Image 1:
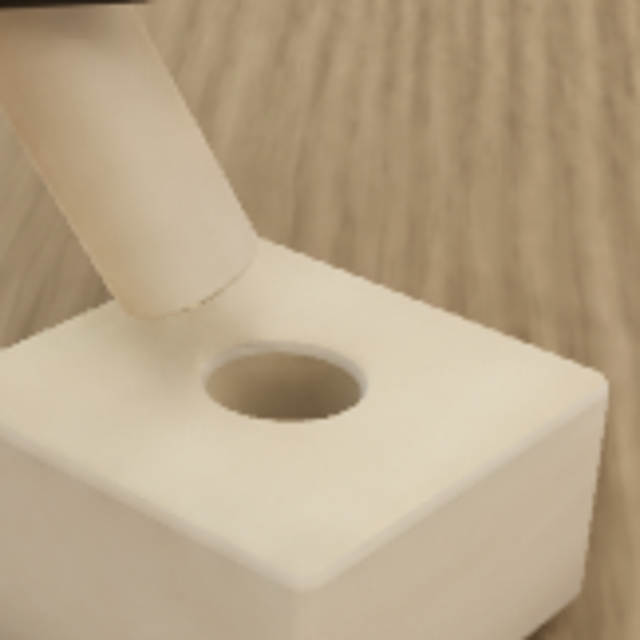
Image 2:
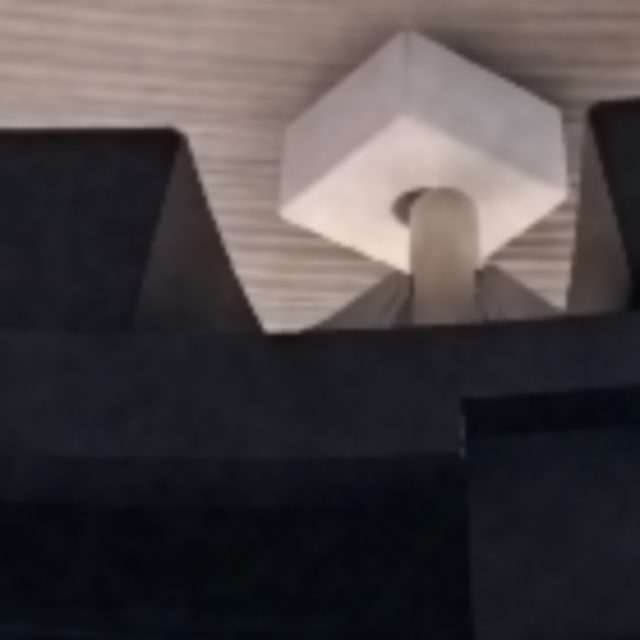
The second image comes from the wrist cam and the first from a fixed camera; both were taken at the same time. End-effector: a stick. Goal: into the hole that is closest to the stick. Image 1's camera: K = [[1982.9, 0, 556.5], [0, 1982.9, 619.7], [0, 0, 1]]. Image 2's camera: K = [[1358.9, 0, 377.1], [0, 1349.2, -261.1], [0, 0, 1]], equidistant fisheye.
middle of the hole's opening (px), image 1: (284, 375)
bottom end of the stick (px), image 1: (192, 277)
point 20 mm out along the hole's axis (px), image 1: (295, 47)
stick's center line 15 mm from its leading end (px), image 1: (61, 48)
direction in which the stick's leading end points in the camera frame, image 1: [0.37, 0.73, 0.58]
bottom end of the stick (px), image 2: (444, 215)
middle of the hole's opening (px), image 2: (427, 211)
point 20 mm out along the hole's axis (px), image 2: (427, 331)
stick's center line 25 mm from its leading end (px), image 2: (446, 306)
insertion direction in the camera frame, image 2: [0.02, -0.55, 0.84]
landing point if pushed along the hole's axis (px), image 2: (443, 187)
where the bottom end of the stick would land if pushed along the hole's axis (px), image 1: (191, 352)
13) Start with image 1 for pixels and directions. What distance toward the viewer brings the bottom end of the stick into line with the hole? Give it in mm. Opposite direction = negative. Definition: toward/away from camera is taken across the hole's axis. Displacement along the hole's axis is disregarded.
+2.4
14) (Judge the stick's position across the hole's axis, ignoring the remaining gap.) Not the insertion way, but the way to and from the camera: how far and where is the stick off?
2.4 mm too far from the camera
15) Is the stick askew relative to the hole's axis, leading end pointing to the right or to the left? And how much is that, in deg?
right, 28°
